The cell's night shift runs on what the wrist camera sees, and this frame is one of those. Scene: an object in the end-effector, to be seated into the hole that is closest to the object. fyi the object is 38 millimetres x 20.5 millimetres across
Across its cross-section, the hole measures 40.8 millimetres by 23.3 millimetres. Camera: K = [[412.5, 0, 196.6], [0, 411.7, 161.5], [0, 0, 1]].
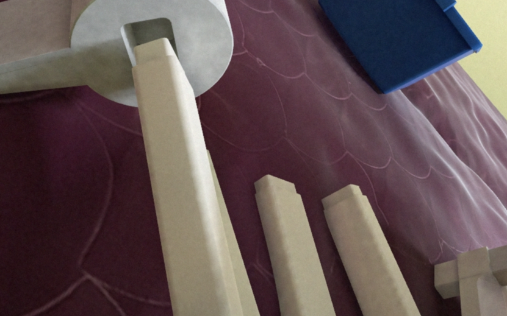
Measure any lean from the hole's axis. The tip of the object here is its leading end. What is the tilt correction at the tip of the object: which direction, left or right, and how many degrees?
Right, 5°
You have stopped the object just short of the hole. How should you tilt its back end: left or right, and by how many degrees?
Left, 5°
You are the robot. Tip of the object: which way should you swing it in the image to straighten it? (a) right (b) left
a
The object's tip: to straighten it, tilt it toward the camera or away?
Away, by 13°.
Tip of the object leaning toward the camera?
Yes
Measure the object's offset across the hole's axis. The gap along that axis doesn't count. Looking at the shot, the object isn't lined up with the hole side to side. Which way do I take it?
Left
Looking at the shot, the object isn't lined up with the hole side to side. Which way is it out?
Right
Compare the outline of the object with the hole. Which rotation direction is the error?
Counterclockwise
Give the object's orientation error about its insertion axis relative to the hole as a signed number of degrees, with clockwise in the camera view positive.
-9°
